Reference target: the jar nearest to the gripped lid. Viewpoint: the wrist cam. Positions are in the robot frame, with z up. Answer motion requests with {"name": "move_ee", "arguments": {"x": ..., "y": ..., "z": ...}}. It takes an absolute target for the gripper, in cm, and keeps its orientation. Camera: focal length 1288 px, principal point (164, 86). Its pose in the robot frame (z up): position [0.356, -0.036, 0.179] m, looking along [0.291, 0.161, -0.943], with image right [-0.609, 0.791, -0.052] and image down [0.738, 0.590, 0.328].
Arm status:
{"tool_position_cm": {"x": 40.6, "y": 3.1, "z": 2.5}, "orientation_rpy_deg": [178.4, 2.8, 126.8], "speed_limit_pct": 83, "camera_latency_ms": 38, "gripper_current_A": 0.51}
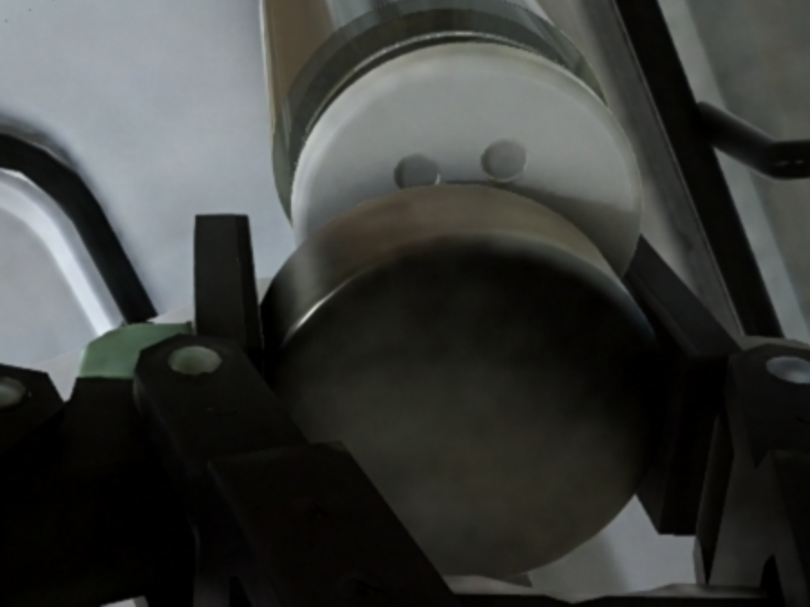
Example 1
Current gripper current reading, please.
0.51 A

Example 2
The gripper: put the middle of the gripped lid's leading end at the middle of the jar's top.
{"name": "move_ee", "arguments": {"x": 39.2, "y": 2.3, "z": 2.3}}
